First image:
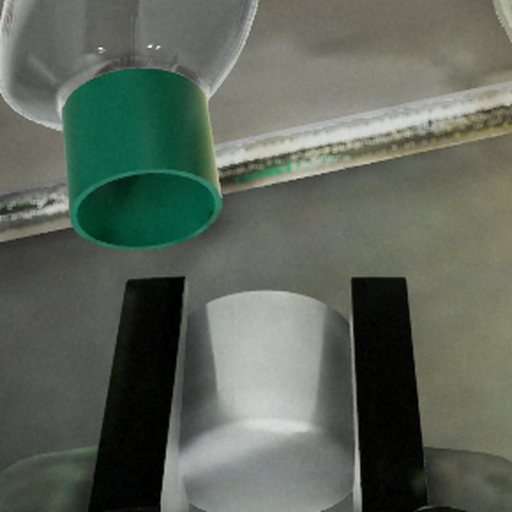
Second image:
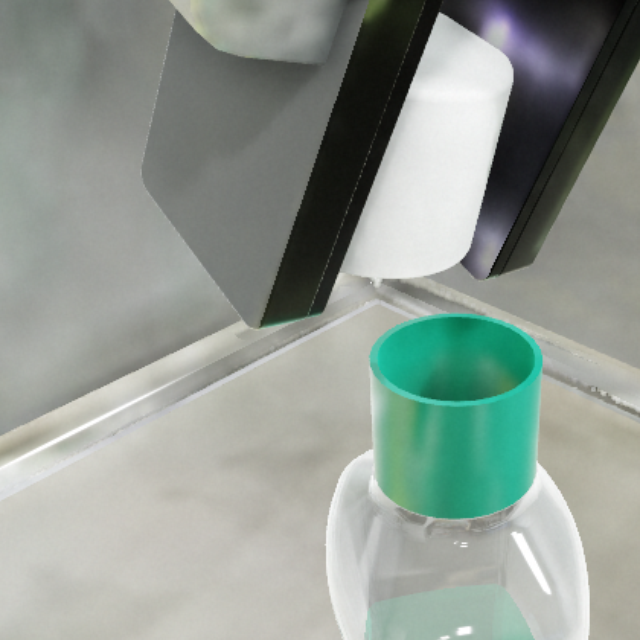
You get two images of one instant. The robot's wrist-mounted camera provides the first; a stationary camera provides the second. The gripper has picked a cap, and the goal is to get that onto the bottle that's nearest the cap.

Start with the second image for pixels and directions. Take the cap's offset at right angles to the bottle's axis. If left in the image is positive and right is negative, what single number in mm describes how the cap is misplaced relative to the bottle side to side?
+10 mm

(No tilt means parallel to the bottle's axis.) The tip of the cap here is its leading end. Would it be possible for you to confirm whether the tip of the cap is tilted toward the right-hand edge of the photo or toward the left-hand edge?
It is tilted toward the left-hand edge.

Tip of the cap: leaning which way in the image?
Left

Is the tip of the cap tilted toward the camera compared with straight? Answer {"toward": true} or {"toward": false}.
{"toward": false}

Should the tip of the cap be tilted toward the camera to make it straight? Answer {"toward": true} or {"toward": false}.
{"toward": true}

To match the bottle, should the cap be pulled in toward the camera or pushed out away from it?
Pushed out
